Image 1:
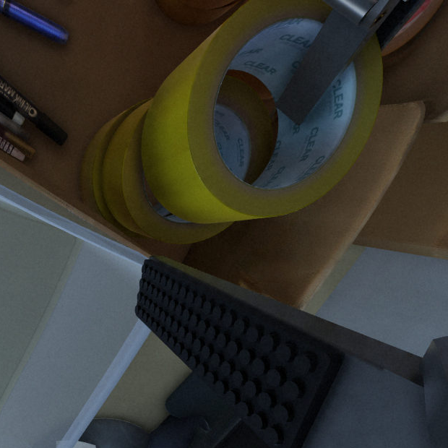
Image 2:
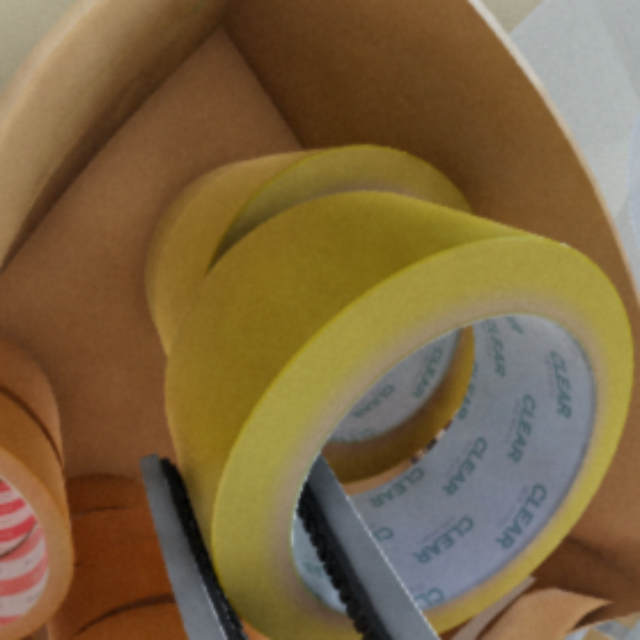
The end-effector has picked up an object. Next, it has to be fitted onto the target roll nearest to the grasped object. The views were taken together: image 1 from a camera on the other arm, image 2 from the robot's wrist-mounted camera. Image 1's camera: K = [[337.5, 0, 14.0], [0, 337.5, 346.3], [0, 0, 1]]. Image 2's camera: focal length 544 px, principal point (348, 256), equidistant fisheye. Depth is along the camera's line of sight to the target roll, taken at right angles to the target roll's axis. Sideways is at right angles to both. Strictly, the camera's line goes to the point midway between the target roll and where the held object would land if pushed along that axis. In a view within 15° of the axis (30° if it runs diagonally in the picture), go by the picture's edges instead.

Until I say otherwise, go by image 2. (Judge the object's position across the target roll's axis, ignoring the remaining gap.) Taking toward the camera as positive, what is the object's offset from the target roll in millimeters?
4.2 mm
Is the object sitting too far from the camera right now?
No
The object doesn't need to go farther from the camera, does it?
Yes, it does.
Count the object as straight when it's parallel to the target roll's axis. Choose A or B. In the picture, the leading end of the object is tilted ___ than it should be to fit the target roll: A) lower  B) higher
B
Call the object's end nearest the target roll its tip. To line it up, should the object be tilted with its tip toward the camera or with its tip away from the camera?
Tilt it 2° with its tip toward the camera.
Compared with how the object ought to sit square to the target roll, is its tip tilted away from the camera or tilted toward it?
Away from the camera
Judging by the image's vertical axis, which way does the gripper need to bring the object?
Up
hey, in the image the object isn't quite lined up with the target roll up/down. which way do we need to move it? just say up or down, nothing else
up
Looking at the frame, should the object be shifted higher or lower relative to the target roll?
Higher
